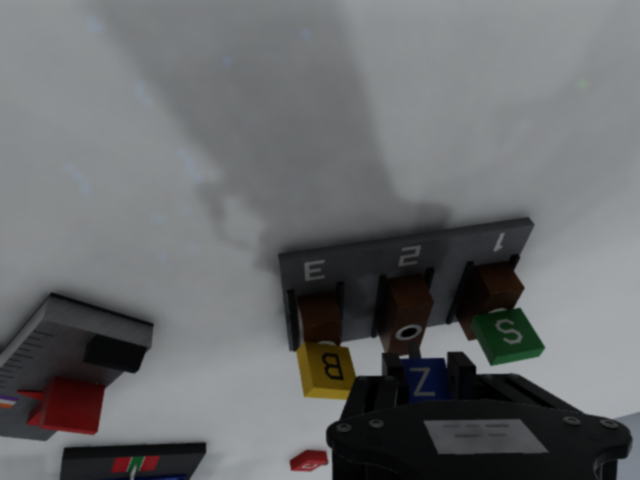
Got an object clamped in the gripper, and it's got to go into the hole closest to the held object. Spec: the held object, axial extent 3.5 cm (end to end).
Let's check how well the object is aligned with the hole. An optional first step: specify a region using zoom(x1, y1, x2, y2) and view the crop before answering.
zoom(370, 310, 470, 410)
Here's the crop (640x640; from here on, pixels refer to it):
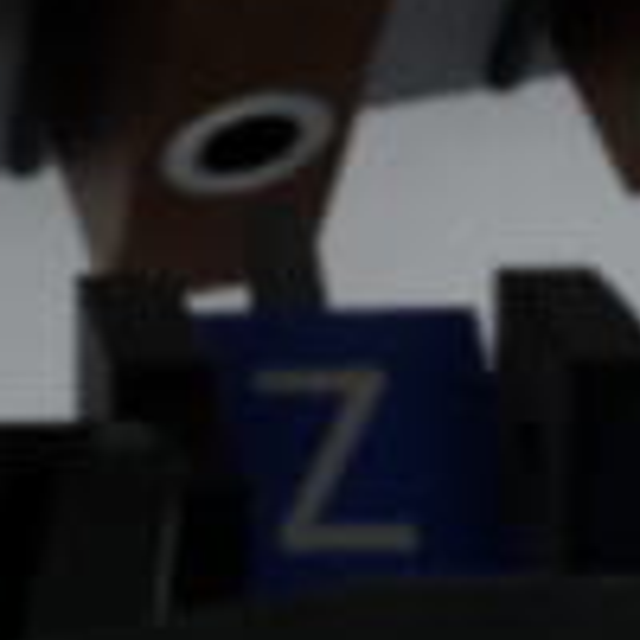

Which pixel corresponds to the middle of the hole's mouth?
(248, 144)

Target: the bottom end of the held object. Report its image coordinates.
(271, 211)

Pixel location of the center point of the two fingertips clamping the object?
(329, 387)

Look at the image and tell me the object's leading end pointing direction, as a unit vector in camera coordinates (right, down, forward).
[-0.01, -0.71, 0.71]

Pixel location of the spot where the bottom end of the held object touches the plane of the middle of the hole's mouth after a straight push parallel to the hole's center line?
(250, 156)

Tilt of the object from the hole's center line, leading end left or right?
right

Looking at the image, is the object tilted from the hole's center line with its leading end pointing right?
yes

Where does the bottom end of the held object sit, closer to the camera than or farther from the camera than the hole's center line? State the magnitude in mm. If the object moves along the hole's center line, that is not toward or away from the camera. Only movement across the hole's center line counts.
farther, 2.1 mm

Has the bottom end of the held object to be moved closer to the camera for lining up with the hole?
yes

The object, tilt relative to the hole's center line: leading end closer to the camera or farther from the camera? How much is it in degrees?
farther, 4°
